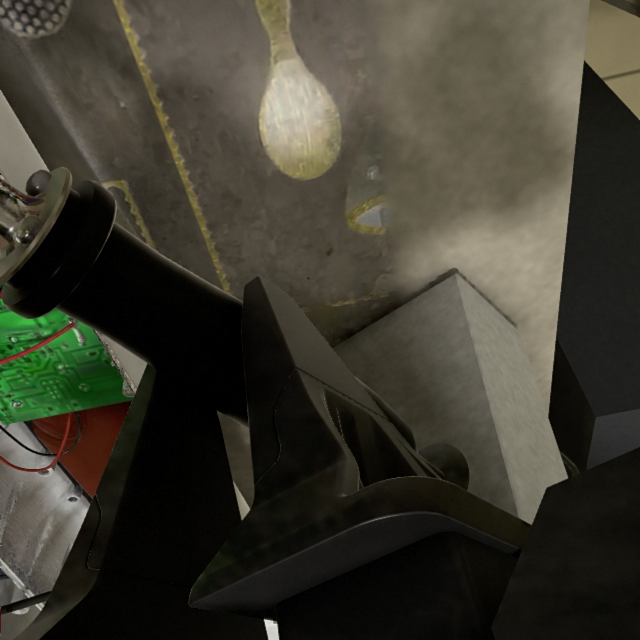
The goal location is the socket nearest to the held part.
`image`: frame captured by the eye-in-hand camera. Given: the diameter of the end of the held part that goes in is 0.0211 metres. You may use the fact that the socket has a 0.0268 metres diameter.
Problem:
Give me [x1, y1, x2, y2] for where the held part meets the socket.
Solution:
[390, 400, 630, 640]
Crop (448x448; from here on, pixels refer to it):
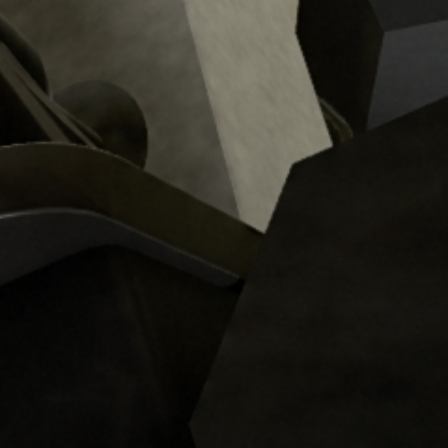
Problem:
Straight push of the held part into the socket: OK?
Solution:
No. Tilt the held part's rear end 2.8° farther from the camera, pivoting on its leading end. Shift the held part 15.5 mm farther from the camera. Then push it straight in.
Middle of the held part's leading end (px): [84, 153]
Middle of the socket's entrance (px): [80, 153]
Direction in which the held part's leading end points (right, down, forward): [0.64, 0.48, 0.60]
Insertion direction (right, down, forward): [0.67, 0.48, 0.57]
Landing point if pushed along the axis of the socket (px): [146, 190]
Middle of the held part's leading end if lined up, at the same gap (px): [19, 117]
